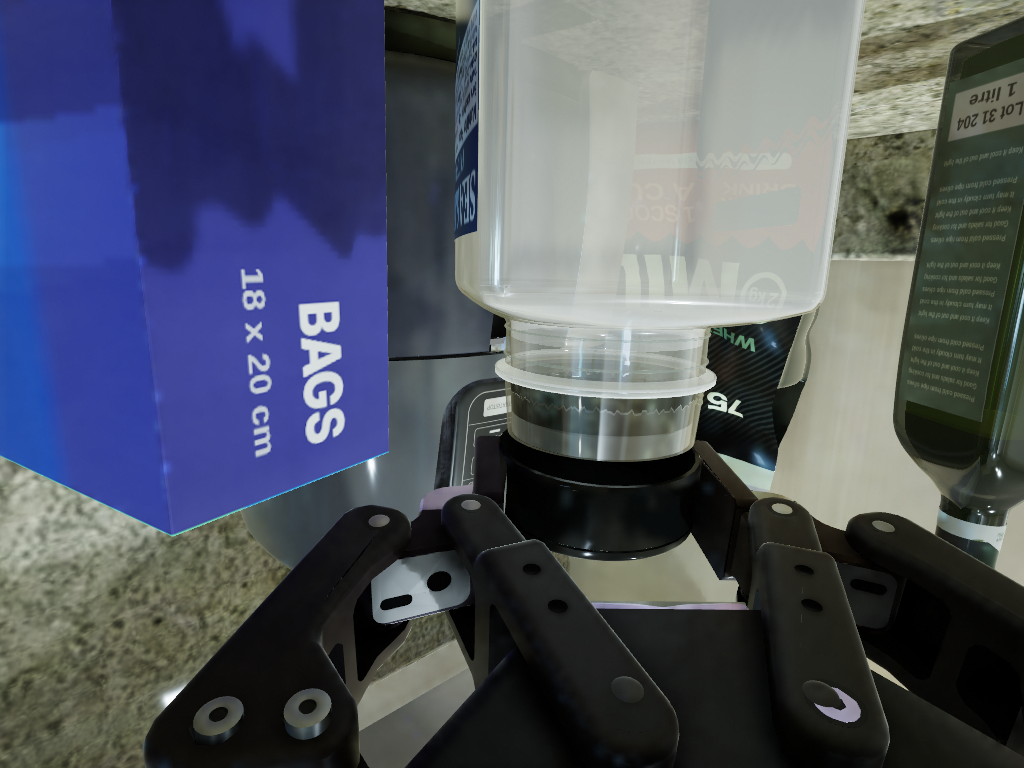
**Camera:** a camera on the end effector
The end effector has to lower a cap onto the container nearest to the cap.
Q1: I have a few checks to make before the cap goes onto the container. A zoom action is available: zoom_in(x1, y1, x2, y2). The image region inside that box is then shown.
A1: zoom_in(410, 330, 780, 700)
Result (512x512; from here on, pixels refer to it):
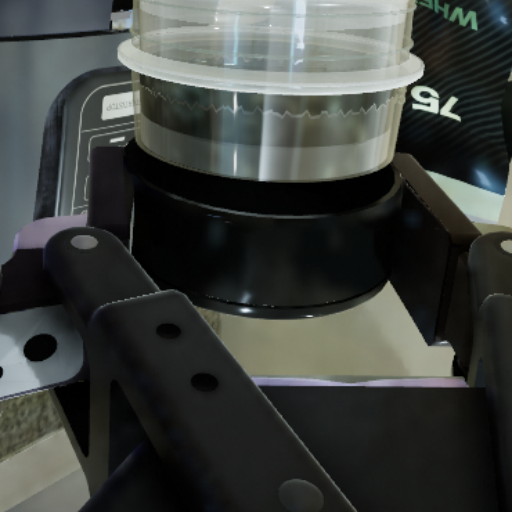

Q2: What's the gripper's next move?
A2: Swing the cap's back end 3° closer to the camera, pivoting on its leading end. Shift the cap 3.9 mm closer to the camera. Then push it straight on.

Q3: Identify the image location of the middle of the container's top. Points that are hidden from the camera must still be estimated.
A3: [261, 139]

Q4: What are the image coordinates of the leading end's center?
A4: [259, 159]

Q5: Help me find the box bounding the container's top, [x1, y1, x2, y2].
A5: [134, 108, 394, 182]

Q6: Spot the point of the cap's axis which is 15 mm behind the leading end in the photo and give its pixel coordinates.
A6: [253, 228]

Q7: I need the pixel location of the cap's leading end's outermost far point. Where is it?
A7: [262, 116]

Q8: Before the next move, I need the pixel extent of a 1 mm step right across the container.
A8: 5.3

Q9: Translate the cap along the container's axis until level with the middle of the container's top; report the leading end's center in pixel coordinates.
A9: [260, 134]
